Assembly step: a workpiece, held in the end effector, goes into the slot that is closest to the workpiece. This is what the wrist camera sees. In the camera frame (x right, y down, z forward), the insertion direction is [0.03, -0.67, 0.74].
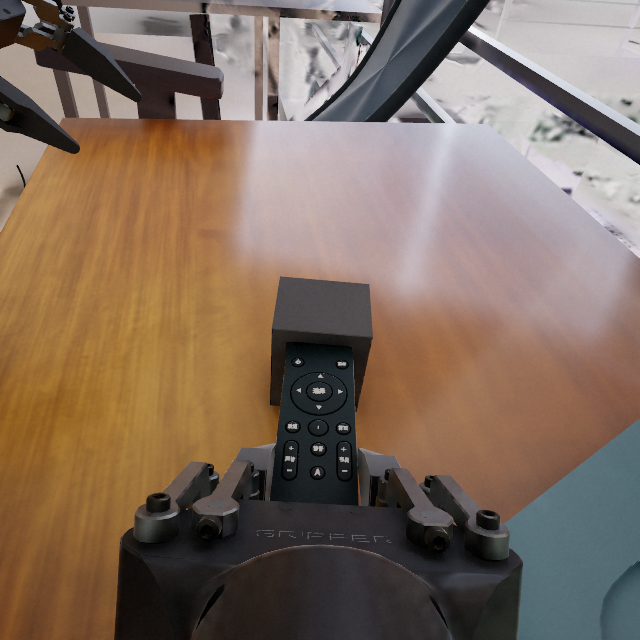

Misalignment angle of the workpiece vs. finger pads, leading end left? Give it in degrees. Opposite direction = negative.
0

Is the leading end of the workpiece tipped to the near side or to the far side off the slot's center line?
far side

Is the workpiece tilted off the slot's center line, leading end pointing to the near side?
no

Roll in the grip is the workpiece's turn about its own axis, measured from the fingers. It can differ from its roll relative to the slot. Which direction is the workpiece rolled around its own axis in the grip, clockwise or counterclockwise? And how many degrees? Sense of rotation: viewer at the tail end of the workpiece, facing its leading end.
counterclockwise, 2°

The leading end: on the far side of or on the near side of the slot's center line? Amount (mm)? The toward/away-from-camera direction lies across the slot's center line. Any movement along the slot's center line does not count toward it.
0 mm

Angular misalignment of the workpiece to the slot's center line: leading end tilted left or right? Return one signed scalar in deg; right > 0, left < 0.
0

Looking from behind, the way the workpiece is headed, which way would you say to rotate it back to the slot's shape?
Clockwise.

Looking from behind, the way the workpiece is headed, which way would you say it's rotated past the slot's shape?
Counterclockwise.

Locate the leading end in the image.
(319,355)

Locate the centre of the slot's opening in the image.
(318,353)

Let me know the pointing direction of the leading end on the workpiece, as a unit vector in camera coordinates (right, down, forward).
[0.03, -0.64, 0.77]

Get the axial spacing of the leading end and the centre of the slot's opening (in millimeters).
1 mm

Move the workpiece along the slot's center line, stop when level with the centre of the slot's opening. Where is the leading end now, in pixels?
(319,353)
